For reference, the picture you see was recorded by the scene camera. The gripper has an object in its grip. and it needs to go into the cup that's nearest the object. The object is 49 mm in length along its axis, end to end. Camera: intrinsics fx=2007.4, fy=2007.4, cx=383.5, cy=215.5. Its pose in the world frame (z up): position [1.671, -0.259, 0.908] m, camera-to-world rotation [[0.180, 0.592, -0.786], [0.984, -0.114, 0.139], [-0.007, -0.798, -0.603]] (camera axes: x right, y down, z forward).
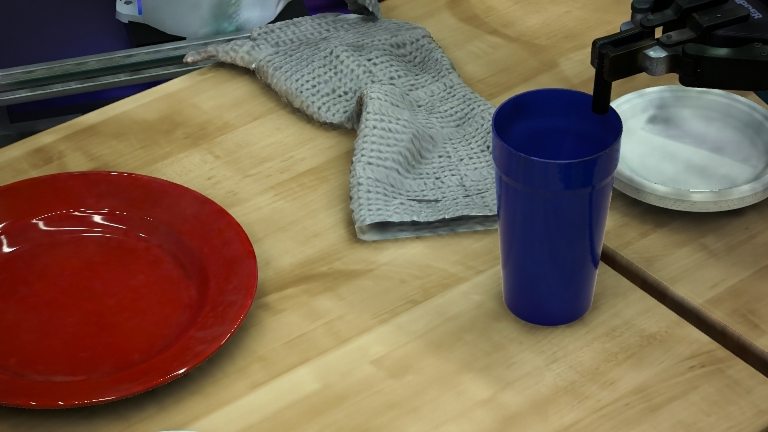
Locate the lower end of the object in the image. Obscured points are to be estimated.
[600, 109]

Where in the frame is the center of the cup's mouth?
[557, 123]

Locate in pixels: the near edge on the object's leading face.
[600, 114]

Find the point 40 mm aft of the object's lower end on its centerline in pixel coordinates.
[605, 59]

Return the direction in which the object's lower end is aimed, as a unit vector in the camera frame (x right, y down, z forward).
[-0.02, 0.79, 0.61]

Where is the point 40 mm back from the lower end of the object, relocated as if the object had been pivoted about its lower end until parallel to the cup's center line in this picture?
[603, 59]

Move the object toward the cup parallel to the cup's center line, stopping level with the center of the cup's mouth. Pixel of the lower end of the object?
[600, 110]

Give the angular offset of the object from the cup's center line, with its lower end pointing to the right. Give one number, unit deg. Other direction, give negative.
-1.8

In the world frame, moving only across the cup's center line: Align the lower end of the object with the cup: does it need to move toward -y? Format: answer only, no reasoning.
Yes

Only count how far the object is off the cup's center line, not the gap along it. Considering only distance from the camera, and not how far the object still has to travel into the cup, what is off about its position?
It is too far from the camera

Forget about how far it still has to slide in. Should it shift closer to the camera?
Yes

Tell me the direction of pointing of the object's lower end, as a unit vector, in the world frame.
[-0.01, -0.03, -1.00]

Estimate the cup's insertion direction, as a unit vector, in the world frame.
[0.00, 0.00, -1.00]

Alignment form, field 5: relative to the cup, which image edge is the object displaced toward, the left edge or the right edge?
Right edge

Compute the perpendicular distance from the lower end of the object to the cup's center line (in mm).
34 mm
